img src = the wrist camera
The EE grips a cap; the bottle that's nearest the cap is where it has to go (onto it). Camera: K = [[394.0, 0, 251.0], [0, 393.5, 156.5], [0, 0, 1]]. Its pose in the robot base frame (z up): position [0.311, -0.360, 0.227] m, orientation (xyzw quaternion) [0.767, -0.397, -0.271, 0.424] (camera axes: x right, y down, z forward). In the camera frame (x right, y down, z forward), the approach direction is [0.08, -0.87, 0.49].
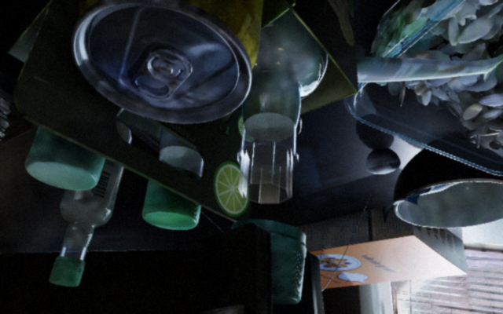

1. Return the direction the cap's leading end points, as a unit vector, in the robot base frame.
[0.07, -0.04, -1.00]
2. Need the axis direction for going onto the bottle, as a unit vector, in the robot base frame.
[0.00, 0.00, -1.00]
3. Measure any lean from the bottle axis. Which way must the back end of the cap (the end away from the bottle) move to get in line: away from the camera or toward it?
Toward it
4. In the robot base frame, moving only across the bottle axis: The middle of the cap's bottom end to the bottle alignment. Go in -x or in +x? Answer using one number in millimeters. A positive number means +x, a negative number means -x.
-9.4
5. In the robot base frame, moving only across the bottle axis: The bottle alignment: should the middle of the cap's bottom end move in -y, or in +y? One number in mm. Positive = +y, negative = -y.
-3.8
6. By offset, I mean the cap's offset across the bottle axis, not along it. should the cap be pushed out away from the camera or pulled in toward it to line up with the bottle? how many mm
pushed out away from the camera, 9.9 mm
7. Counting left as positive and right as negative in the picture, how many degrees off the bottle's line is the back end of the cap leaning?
4°
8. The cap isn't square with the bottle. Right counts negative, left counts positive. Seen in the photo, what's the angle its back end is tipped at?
4°
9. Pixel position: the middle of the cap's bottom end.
(268, 232)
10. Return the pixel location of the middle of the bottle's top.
(265, 193)
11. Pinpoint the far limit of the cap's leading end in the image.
(267, 242)
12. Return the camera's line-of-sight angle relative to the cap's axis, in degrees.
73
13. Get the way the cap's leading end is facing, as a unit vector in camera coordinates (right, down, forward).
[0.15, -0.88, 0.46]
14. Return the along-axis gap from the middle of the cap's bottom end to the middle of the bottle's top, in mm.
18.5
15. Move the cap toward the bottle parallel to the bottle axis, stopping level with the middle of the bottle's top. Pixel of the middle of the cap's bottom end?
(271, 182)
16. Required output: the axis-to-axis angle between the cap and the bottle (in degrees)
4
